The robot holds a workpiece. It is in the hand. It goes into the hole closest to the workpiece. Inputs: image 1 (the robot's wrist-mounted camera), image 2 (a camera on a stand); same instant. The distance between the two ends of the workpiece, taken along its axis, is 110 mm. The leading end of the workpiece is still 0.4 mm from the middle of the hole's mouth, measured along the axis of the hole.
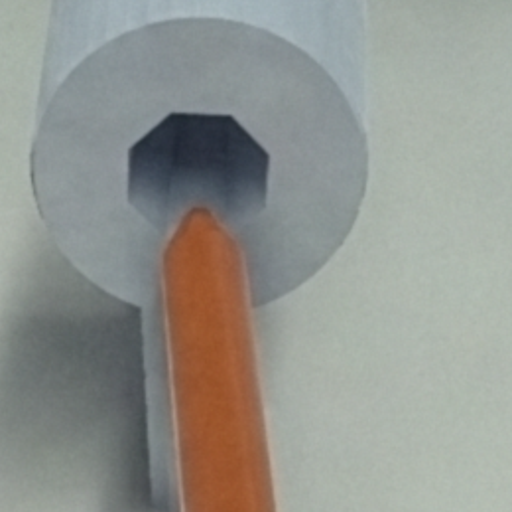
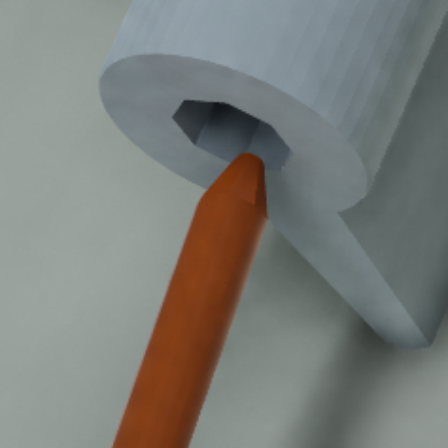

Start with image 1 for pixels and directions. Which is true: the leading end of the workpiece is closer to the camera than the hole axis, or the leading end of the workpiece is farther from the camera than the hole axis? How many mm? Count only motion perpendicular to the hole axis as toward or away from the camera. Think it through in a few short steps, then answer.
Image 1: leading end at (198, 220), hole at (197, 178)
Image 2: leading end at (250, 160), hole at (232, 135)
Let g be the gap along the axis, d the offset away from image 1's camera, and s the offset to the right in image 1
s ≈ 0.3 mm
In image 1 it looks 3.1 mm out along the axis: 0.57 g + 0.82 d = 3.1
In image 2 it looks 1.5 mm out along the axis: 0.91 g + 0.33 d - 0.27 s = 1.5
Solving: g = 0.5 mm, d = 3.4 mm
Final answer: 3.4 mm farther
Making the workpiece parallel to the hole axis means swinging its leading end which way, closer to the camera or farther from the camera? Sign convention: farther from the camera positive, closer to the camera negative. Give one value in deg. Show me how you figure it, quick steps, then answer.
Leading end at (198, 220)
30 mm back along its center line: (224, 473)
If it were straight, that would be at (181, 479)
The difference has a component of 7.3 px closer to the camera
At about 10.26 px/mm, that's 7.3 / 10.26 = 0.7 mm
Its tail end leans asin(0.7 / 30) = 1° that way, so its leading end points farther from the camera
Final answer: -1
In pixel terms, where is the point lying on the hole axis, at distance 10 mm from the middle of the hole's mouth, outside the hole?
(192, 258)
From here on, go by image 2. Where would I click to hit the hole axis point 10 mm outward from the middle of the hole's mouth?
(193, 224)
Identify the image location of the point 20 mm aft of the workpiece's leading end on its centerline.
(187, 337)
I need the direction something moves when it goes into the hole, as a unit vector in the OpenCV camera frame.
[0.37, -0.83, 0.41]
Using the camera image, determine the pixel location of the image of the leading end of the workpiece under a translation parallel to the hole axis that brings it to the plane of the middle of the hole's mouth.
(251, 156)
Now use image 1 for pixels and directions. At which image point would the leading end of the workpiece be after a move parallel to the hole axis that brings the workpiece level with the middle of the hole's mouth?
(198, 217)
